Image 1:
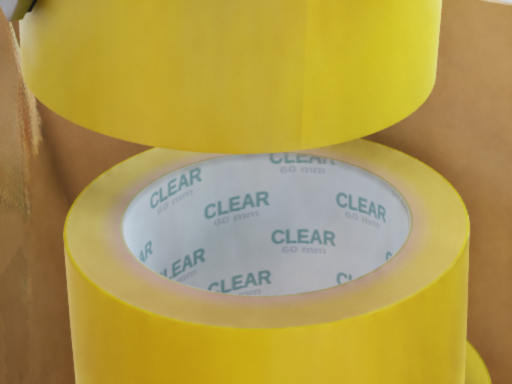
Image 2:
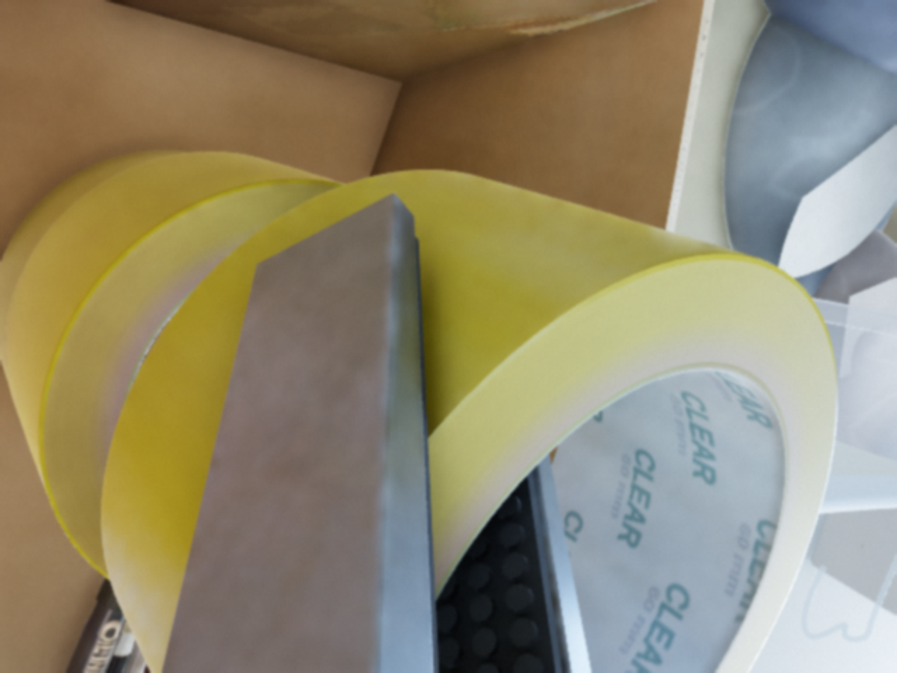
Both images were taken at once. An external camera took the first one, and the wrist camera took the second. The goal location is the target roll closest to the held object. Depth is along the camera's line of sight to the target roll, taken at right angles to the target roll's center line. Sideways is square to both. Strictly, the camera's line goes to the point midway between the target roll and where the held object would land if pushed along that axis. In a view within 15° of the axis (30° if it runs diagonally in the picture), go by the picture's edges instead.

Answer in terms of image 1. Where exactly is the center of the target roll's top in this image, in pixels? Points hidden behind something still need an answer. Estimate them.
(266, 219)
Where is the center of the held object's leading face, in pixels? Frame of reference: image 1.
(228, 64)
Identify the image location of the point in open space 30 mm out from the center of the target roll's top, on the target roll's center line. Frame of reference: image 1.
(263, 128)
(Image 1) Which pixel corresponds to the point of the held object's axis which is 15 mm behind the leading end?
(229, 14)
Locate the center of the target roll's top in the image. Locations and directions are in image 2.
(295, 410)
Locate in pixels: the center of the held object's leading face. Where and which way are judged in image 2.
(399, 451)
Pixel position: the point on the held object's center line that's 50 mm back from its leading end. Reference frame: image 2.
(569, 590)
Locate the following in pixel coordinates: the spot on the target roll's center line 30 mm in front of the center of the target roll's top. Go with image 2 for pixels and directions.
(349, 458)
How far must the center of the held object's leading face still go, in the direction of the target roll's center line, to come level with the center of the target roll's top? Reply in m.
0.049 m
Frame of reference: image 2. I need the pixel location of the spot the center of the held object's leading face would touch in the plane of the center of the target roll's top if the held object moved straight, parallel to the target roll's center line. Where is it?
(300, 373)
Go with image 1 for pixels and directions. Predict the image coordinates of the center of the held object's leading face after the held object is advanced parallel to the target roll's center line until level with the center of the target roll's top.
(233, 214)
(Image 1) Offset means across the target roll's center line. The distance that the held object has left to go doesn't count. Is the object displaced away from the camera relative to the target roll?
Yes
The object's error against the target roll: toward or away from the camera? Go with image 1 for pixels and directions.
Away
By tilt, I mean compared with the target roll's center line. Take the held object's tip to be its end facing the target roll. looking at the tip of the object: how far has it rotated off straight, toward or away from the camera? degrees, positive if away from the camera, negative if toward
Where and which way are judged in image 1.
-1.6°
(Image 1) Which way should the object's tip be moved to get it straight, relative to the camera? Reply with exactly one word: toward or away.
away
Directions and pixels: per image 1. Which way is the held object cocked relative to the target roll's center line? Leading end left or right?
left
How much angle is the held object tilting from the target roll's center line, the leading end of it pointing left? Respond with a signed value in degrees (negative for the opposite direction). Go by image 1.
3.0
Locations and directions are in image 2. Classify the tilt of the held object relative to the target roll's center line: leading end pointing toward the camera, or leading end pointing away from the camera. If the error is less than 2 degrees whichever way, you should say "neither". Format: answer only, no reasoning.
toward
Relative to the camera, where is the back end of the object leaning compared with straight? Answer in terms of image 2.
Away from the camera
